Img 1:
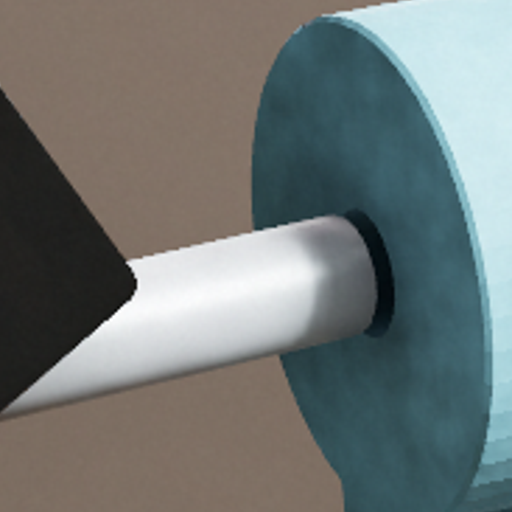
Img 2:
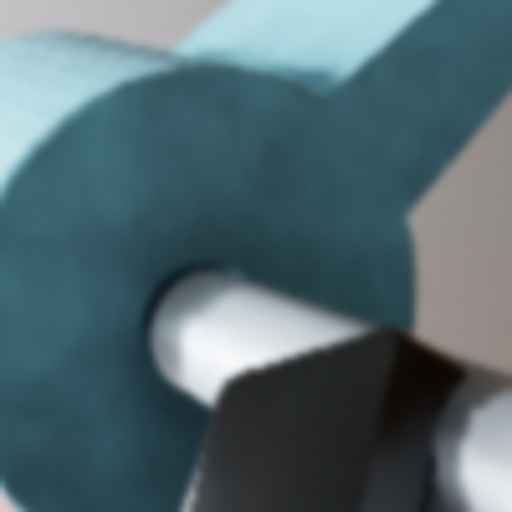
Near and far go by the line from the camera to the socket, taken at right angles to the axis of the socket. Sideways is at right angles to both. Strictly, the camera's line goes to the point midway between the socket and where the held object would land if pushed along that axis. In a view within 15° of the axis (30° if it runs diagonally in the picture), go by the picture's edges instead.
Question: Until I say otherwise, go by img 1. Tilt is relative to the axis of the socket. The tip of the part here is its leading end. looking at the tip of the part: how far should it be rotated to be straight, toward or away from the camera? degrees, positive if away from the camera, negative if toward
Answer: -4°
